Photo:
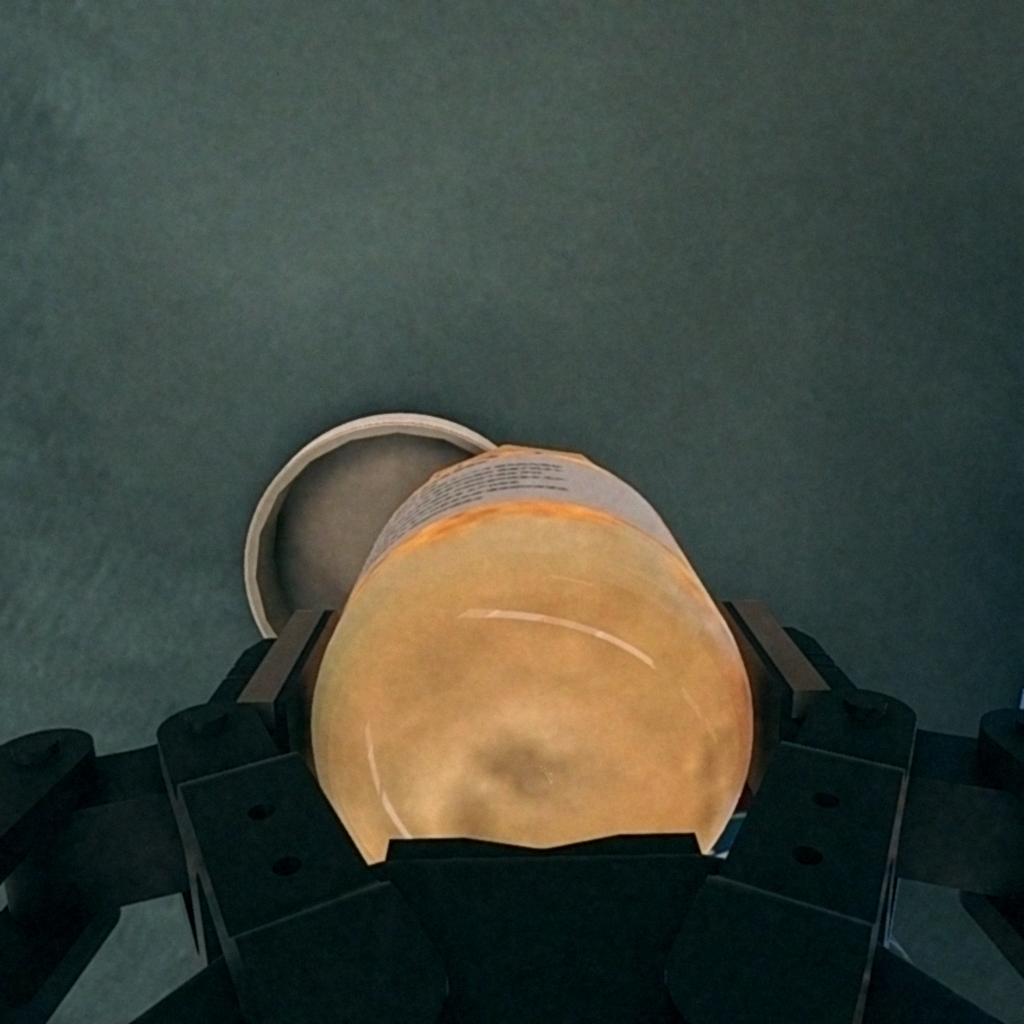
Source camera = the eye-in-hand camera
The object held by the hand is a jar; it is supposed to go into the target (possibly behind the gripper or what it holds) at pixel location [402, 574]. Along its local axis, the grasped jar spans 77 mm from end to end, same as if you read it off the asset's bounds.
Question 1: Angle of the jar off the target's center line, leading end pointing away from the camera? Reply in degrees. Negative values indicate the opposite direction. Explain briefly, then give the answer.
If it were straight, the jar would be seen about 20° from end-on
It's seen about 21° from end-on
Its tail end leans 21 - 20 = 1° further from the camera, so its leading end points nearer to the camera
Final answer: -1

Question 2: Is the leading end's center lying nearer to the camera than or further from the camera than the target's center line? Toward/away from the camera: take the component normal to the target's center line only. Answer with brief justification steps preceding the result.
Leading end at [523, 582], target at [402, 574]
Gap along the axis ≈ 4.1 mm
Pushed straight in, it lands at [522, 576]
Its miss has a component of 9.1 px further from the camera
Scale that way ≈ 4.18 px/mm
Offset = 9.1 / 4.18 = 2.2 mm
Final answer: further

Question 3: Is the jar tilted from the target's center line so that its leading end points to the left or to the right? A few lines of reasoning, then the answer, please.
Leading end at [523, 582]
50 mm back along its center line: [529, 688]
If it were straight, that would be at [549, 681]
The difference has a component of 20.5 px to the left
At about 5.96 px/mm, that's 20.5 / 5.96 = 3.4 mm
Its tail end leans asin(3.4 / 50) = 4° that way, so its leading end points to the right
Final answer: right
